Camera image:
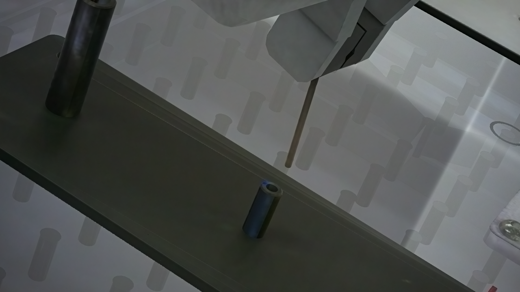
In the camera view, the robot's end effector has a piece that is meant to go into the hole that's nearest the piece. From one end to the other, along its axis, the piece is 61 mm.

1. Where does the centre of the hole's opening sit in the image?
x=271, y=188
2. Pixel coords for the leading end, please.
x=287, y=166
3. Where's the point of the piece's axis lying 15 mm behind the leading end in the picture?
x=301, y=121
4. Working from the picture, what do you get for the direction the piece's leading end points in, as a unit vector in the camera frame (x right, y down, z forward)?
[-0.26, 0.85, 0.46]
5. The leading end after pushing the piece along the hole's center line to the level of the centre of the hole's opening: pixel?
x=279, y=185
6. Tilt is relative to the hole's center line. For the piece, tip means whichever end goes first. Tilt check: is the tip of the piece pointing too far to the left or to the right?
right
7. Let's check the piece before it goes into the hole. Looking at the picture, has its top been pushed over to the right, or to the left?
Left
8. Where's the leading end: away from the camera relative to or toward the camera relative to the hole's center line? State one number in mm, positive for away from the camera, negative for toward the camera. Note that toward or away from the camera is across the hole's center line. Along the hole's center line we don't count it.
2.8
